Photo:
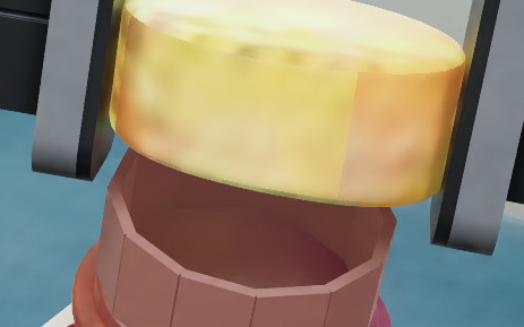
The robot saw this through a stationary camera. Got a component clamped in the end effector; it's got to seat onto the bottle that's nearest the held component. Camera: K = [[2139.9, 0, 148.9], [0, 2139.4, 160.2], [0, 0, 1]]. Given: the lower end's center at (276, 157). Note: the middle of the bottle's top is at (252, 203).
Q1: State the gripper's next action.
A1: Swing the component's tail end 18 degrees to the near side, pivoting on its lower end. Move the component 1.7 mm left and 2.0 mm to the near side. Then slide it straight on.
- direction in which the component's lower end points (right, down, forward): [-0.14, 0.94, 0.30]
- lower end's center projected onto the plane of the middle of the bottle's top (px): (269, 196)
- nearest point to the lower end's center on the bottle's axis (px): (259, 164)
